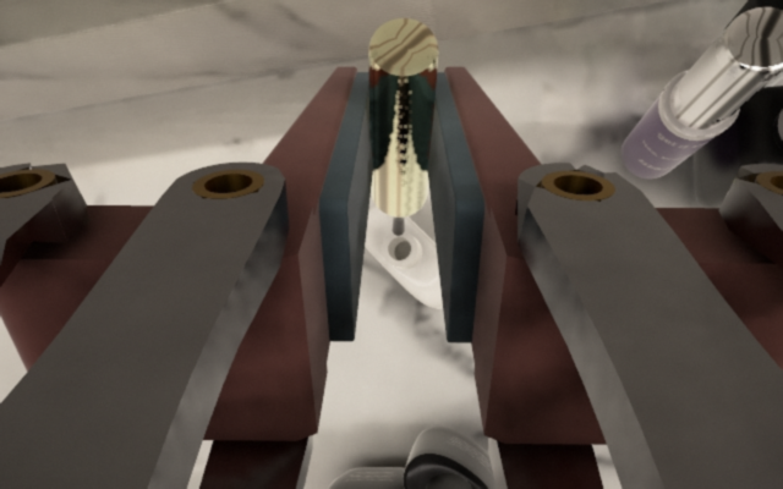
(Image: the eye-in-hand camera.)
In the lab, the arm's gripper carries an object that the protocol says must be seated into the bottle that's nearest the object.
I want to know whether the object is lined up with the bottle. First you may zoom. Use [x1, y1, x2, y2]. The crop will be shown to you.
[340, 160, 470, 290]
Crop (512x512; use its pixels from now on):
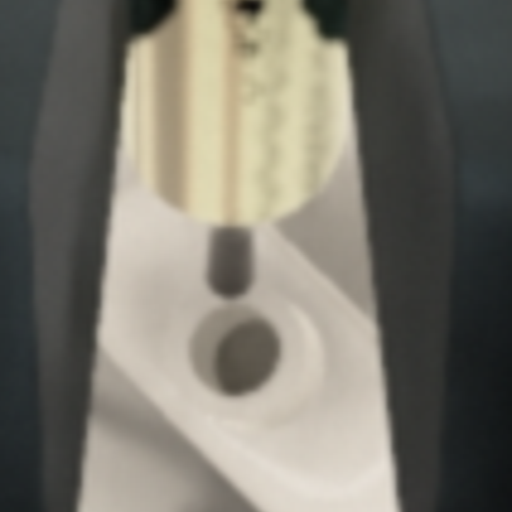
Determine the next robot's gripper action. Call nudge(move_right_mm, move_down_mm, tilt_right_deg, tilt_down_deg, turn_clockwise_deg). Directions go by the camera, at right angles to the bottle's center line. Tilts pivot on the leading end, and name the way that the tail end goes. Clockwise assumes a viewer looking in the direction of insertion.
nudge(0.2, 5.9, -11, 9, 0)
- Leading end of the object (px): x=230, y=273
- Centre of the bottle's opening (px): x=234, y=350
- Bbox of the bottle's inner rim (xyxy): [188, 304, 280, 396]
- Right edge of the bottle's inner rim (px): x=280, y=349
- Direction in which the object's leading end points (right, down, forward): [0.00, 0.26, 0.97]
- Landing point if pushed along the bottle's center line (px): x=231, y=274
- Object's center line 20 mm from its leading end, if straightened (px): x=178, y=232
